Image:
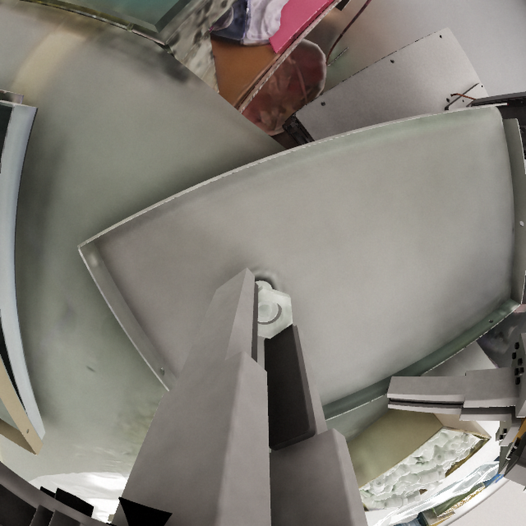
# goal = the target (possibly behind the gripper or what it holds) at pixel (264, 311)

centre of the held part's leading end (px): (265, 310)
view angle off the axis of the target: 30°
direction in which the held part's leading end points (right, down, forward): [-0.10, -0.32, 0.94]
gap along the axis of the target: 0.94 cm
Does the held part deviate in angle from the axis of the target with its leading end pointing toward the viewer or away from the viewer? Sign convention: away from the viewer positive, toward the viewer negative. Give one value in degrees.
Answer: 0
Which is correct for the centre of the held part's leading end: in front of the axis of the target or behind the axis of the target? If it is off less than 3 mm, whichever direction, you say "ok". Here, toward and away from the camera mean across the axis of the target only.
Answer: in front
